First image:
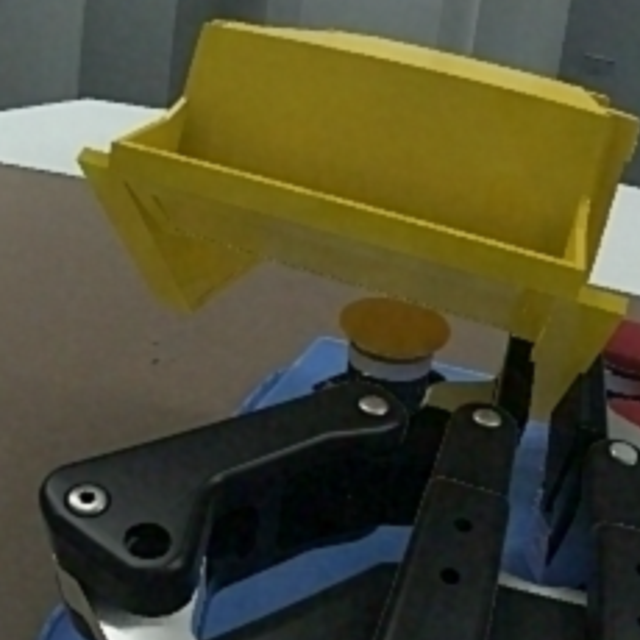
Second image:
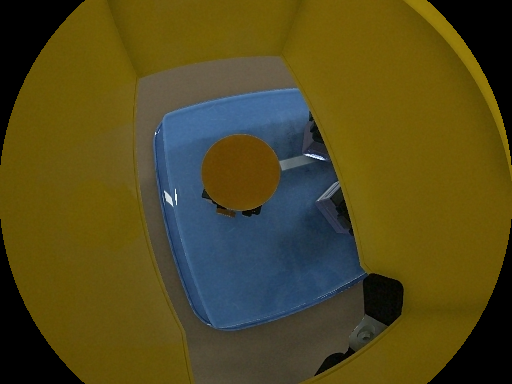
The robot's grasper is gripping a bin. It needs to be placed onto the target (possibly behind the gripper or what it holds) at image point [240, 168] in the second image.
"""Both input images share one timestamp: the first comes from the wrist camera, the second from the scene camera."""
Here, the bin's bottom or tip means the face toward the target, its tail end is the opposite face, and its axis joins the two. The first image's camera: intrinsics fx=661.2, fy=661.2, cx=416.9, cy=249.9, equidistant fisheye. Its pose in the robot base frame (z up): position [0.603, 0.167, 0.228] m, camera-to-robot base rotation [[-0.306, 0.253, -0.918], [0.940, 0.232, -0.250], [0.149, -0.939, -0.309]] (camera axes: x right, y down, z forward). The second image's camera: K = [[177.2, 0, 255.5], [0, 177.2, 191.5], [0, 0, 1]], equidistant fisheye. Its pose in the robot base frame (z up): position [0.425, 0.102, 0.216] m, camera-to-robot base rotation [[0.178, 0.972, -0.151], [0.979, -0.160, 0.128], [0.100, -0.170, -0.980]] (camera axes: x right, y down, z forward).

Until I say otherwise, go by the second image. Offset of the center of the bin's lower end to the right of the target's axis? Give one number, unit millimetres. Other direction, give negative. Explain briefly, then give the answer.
Bottom at (235, 147), target at (240, 168)
Gap along the axis ≈ 12.0 mm
Pushed straight on, it lands at (235, 157)
Its miss has a component of 5.5 px to the left
Scale that way ≈ 2.08 px/mm
Offset = 5.5 / 2.08 = 2.6 mm
Final answer: -2.6
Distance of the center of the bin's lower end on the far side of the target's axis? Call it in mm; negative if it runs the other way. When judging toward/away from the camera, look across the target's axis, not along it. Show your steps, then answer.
The second image: bottom at (235, 147), target at (240, 168)
The first image: bottom at (401, 276), target at (395, 314)
Let g be the gap along the axis, d the offset away from the second image's camera, and s the offset to the right in the second image
s ≈ -2.7 mm
In the second image it looks 8.7 mm out along the axis: 0.3 g + 0.95 d + 0.05 s = 8.7
In the first image it looks 13.4 mm out along the axis: 0.92 g + 0.36 d - 0.17 s = 13.4
Solving: g = 11.9 mm, d = 5.5 mm
Final answer: 5.5
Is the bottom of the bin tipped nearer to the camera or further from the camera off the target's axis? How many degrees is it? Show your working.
Bottom at (235, 147)
30 mm back along its center line: (242, 101)
If it were straight, that would be at (234, 102)
The difference has a component of 1.2 px further from the camera
At about 2.78 px/mm, that's 1.2 / 2.78 = 0.4 mm
Its tail end leans asin(0.4 / 30) = 1° that way, so its bottom points nearer to the camera
Final answer: 1° nearer
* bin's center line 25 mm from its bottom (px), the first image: (417, 209)
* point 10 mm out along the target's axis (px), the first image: (399, 288)
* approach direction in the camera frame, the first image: [-0.15, 0.94, 0.31]
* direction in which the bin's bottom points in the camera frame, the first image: [-0.22, 0.92, 0.32]
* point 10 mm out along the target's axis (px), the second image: (241, 161)
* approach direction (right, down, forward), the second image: [-0.10, 0.17, 0.98]
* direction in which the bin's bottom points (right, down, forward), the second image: [-0.17, 0.18, 0.97]
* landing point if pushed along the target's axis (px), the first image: (396, 307)
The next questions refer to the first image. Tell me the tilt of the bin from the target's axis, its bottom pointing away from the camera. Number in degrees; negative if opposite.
1
